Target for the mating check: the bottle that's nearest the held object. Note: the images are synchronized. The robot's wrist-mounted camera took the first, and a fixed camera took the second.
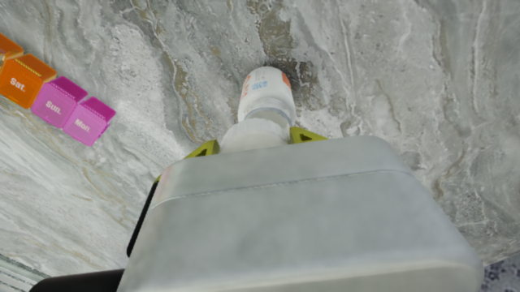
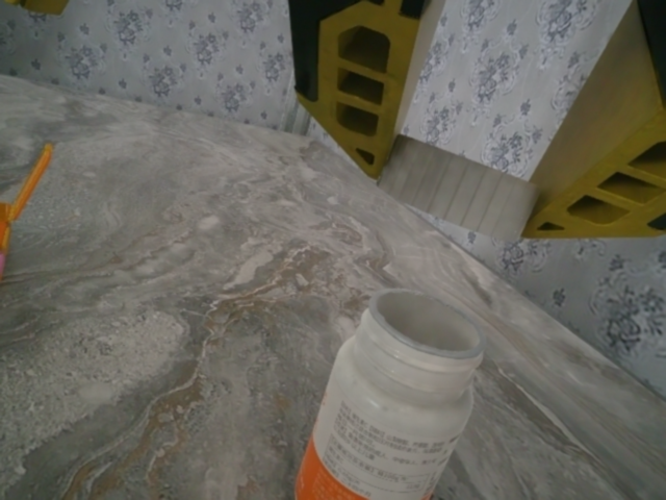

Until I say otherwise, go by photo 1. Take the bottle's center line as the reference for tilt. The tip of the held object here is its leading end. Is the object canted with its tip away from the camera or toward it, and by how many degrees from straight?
Tip away from the camera, 7°
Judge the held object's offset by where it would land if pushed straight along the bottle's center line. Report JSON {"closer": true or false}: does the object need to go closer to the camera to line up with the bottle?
{"closer": false}
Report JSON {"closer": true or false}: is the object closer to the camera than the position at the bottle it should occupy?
{"closer": true}
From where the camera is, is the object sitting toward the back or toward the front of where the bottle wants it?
front
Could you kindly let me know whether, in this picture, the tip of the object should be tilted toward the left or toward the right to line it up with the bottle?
The tip should be tilted toward the right.
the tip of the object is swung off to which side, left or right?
left
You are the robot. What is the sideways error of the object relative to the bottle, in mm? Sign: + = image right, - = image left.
-6 mm
